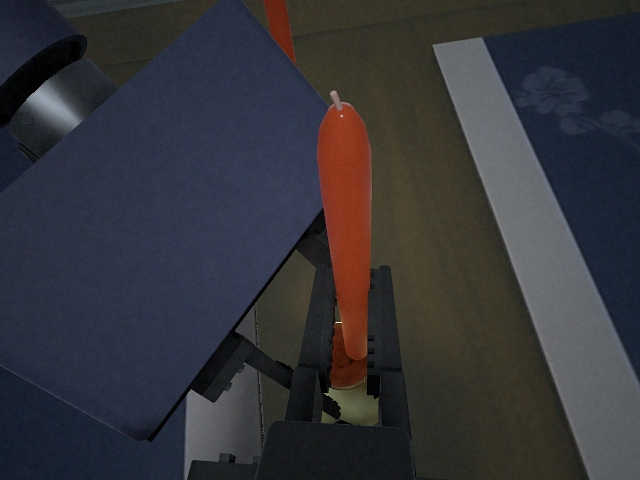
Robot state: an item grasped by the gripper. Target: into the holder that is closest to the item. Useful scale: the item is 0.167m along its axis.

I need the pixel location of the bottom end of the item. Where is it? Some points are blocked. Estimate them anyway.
(356, 348)
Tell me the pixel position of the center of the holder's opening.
(342, 354)
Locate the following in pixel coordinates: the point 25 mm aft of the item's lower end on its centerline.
(356, 335)
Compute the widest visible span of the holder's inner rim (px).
61
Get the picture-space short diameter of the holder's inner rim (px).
59
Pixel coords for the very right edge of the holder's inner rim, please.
(372, 353)
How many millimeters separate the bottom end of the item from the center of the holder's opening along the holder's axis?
Hard to tell when looking along the axis: probably 0 to 13 mm. A side view would settle it.
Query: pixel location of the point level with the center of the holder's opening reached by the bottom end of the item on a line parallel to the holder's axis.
(356, 349)
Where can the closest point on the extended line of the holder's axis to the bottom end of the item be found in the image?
(341, 353)
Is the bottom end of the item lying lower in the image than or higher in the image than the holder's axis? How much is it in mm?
2 mm higher
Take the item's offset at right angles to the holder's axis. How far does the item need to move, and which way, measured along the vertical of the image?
2 mm toward the bottom
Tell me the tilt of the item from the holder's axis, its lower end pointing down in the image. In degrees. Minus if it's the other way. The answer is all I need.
0.6
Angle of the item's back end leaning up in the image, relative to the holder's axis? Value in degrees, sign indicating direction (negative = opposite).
0.6
